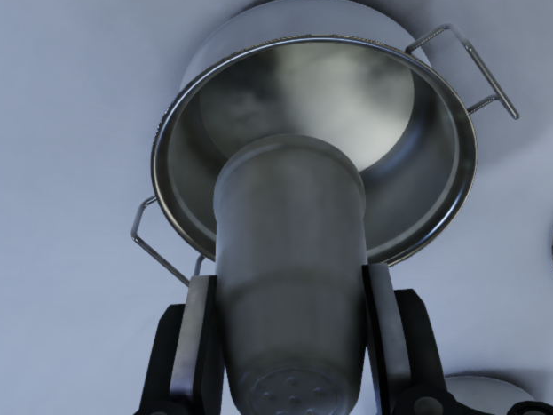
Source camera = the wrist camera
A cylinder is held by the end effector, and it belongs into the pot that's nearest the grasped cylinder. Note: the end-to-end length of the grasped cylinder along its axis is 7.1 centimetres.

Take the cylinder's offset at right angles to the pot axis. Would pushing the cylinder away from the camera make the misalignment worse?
Yes
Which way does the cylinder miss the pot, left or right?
left
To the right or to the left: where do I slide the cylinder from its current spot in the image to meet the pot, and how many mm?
To the right, 8.1 mm
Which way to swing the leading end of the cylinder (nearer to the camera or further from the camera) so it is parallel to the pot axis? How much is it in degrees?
nearer, 7 degrees
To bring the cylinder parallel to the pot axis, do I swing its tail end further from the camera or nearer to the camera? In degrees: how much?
further, 7 degrees
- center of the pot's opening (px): (313,176)
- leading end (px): (289,196)
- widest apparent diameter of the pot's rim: 312 px
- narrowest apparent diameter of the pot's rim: 237 px
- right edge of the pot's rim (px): (470,165)
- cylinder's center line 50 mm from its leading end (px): (293,322)
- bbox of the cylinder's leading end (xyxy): [214, 132, 363, 254]
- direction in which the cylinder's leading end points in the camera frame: [0.00, -0.44, 0.90]
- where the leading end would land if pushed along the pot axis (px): (288,188)
